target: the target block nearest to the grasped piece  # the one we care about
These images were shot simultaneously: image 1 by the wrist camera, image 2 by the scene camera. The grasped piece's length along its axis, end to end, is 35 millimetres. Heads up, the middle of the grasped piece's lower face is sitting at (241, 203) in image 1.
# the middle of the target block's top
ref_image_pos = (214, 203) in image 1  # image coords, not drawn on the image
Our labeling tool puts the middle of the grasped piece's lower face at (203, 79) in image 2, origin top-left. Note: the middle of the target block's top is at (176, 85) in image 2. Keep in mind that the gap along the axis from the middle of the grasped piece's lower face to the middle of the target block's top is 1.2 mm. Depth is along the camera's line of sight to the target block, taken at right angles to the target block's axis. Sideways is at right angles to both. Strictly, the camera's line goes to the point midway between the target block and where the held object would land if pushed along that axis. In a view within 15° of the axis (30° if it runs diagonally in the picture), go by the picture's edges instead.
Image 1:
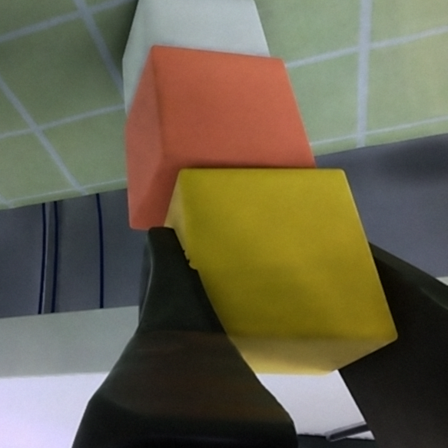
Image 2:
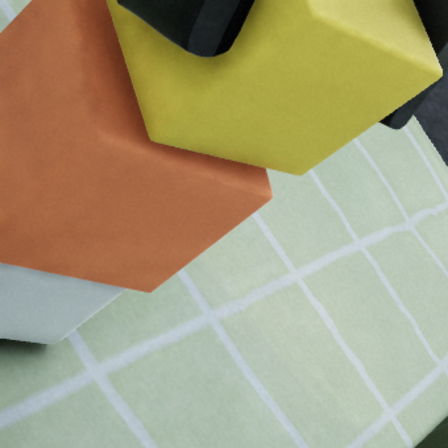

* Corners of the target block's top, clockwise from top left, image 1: (163, 155), (320, 170), (255, 241), (128, 230)
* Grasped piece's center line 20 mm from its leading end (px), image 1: (257, 285)
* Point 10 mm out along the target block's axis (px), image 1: (220, 241)
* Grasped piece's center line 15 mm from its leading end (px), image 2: (263, 30)
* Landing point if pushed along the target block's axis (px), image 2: (199, 83)
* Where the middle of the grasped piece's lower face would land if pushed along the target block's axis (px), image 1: (240, 199)
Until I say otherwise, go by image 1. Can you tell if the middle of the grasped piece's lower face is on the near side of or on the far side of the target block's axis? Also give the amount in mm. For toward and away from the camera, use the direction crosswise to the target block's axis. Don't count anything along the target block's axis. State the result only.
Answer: 0.4 mm to the near side
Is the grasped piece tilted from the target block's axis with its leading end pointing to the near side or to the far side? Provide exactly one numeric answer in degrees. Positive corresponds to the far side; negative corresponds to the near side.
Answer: -3
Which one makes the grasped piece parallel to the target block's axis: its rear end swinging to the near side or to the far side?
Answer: Near side
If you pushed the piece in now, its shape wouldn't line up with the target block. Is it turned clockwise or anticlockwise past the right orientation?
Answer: It's turned anticlockwise past it.
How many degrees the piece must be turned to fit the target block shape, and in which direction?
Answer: 8° clockwise
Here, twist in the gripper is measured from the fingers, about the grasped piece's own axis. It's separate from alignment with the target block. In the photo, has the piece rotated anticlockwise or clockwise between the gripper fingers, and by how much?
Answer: It has rotated 4° anticlockwise between the fingers.
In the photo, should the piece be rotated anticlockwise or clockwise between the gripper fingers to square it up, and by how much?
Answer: It should be rotated 4° clockwise between the fingers.
